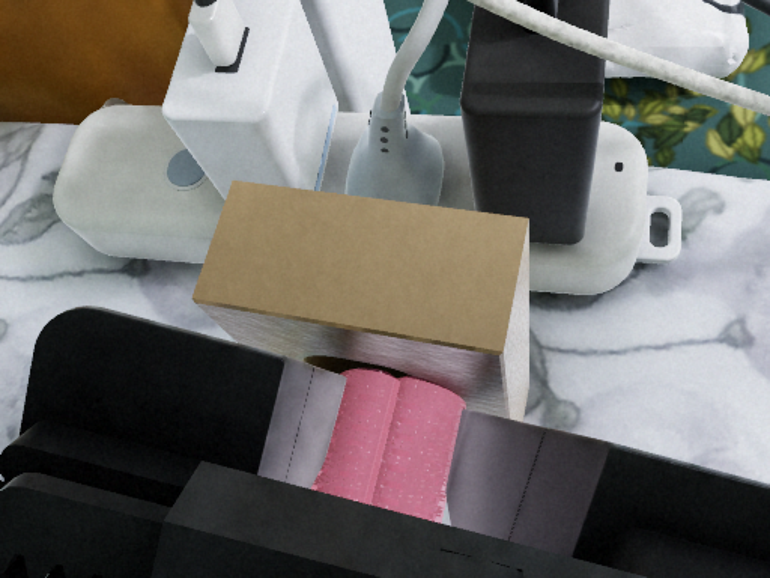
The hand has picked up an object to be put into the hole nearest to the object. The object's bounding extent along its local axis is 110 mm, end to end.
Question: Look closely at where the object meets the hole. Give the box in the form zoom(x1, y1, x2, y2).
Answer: zoom(210, 178, 610, 578)
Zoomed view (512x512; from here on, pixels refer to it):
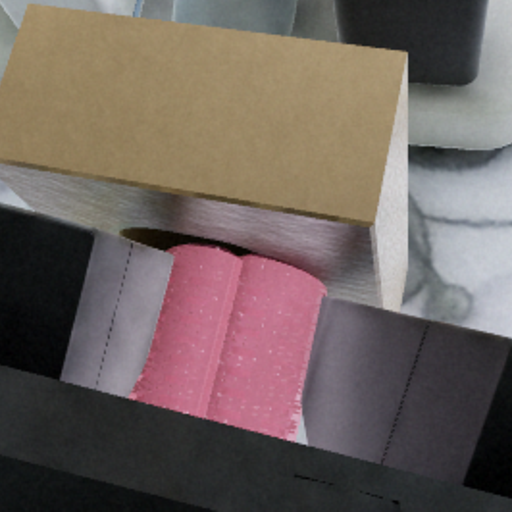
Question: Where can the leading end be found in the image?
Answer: (247, 268)
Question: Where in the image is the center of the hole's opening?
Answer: (201, 257)
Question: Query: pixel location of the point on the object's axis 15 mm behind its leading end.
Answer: (225, 356)
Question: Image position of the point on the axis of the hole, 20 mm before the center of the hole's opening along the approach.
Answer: (171, 374)
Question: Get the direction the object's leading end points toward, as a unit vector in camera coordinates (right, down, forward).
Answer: [0.24, -0.90, 0.36]
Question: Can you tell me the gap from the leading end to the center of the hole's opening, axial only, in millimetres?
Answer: 0.5
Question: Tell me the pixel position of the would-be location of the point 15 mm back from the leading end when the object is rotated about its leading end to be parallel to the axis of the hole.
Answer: (226, 357)
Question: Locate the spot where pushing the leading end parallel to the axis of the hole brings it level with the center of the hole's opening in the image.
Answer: (247, 265)
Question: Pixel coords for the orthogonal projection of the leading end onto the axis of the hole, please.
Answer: (200, 260)
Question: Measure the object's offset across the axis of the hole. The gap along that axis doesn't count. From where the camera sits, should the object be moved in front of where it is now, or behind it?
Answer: behind
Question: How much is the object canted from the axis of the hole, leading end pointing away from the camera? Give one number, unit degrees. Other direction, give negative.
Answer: 1
